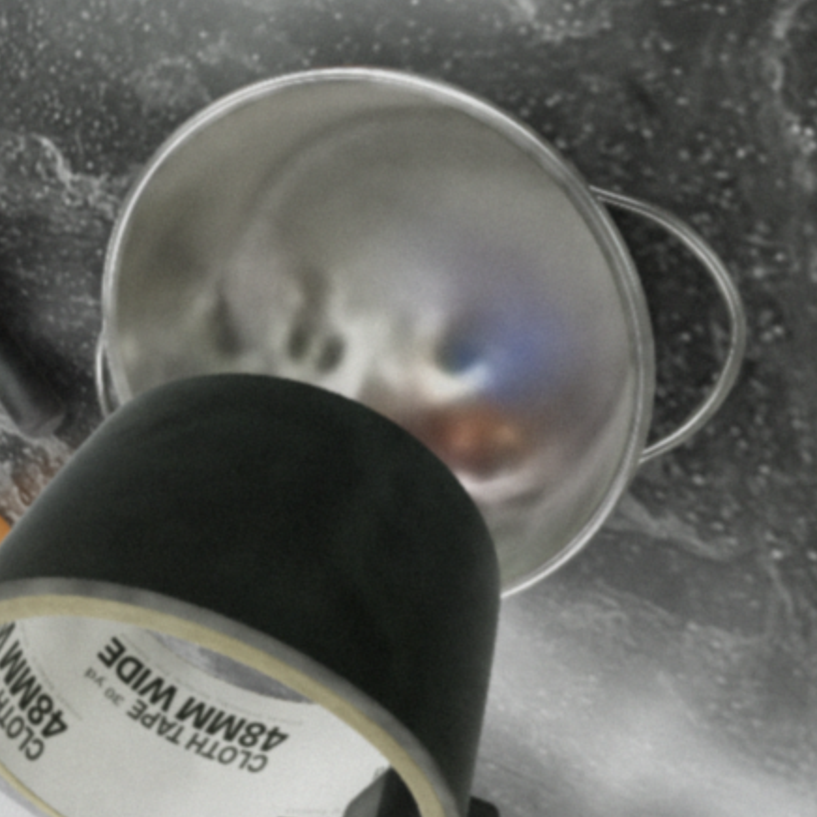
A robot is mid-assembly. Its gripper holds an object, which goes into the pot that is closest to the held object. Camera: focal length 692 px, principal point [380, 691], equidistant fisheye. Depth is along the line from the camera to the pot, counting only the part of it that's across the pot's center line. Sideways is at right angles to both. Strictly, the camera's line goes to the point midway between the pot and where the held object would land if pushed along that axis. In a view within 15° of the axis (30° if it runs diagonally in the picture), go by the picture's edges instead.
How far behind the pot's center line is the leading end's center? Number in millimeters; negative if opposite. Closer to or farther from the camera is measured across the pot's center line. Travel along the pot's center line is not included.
23

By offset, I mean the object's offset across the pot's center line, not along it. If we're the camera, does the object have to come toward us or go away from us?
toward us

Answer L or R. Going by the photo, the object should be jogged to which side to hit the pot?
L

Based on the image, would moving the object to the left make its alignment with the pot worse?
No

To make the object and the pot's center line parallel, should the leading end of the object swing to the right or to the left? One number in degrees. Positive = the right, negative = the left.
11.3

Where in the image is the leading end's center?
[270, 578]

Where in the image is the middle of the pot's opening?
[333, 372]

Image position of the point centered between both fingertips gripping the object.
[420, 808]

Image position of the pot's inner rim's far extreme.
[201, 516]

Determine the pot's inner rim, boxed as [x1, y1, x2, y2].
[110, 85, 635, 604]

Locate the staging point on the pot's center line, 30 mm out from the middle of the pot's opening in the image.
[255, 432]

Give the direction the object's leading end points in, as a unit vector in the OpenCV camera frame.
[0.20, -0.77, 0.61]

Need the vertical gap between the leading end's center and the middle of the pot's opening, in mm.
30

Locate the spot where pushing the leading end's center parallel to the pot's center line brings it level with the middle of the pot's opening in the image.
[338, 501]
